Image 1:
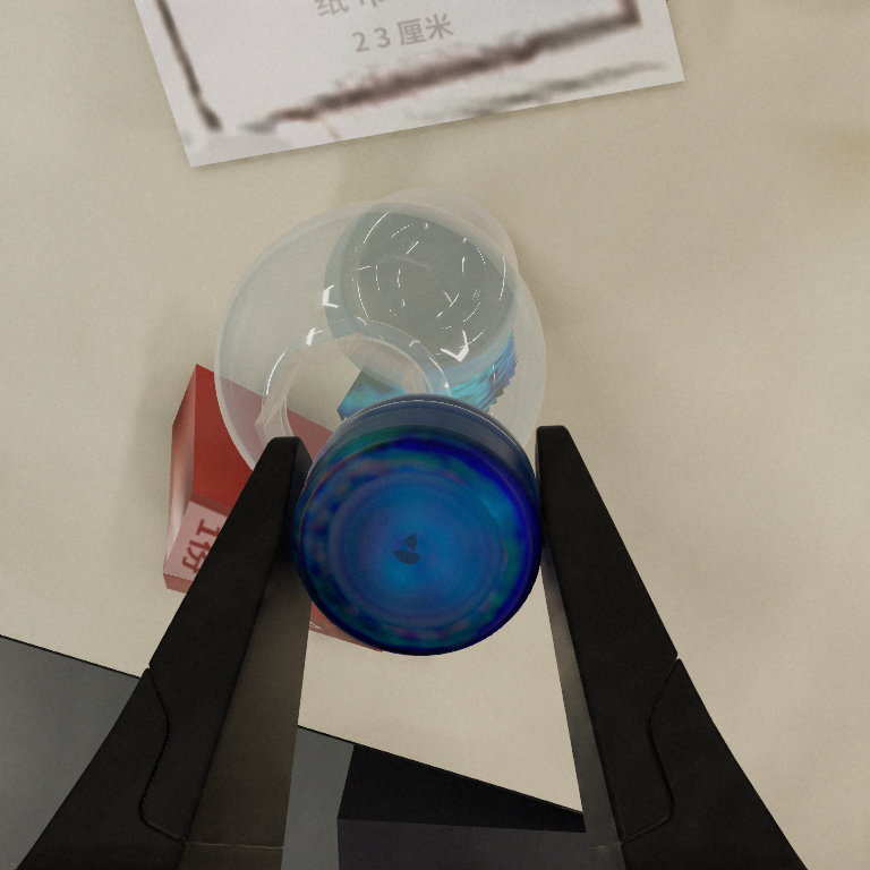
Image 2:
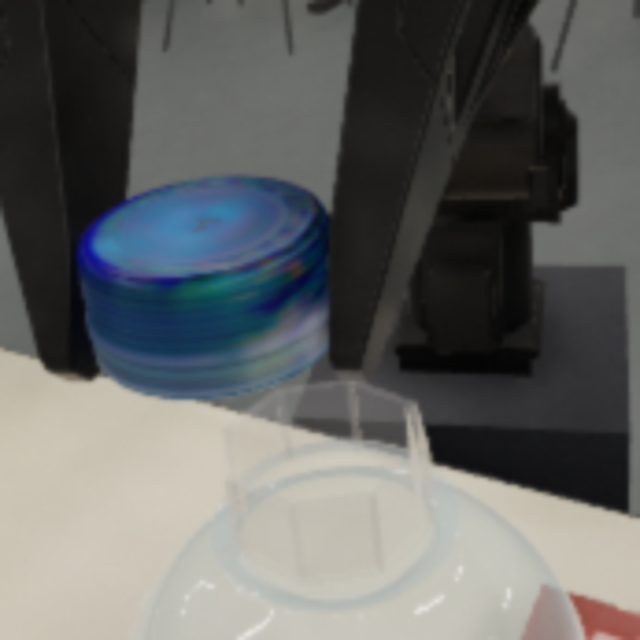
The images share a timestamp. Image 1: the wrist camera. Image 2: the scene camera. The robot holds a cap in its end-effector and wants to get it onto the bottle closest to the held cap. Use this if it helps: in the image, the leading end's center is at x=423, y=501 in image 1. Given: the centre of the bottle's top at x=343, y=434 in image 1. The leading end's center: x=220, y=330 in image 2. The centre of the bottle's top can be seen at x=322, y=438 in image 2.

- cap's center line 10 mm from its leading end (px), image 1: x=418, y=532
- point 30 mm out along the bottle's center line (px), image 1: x=300, y=514
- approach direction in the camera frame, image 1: [0.07, -0.32, 0.95]
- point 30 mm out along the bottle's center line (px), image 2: x=295, y=228
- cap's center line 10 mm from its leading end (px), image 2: x=208, y=262
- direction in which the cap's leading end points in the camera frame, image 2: [0.12, 0.89, 0.45]
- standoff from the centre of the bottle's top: 12.3 mm
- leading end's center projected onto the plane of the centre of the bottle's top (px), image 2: x=233, y=408
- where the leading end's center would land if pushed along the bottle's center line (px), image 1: x=429, y=470
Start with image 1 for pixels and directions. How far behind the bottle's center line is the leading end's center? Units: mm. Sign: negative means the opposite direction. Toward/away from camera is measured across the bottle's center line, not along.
+0.8
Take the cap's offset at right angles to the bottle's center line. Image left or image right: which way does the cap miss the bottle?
Image right
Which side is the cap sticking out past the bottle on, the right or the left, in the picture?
right
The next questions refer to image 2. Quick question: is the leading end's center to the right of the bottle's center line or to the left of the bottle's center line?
left
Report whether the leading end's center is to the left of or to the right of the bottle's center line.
left
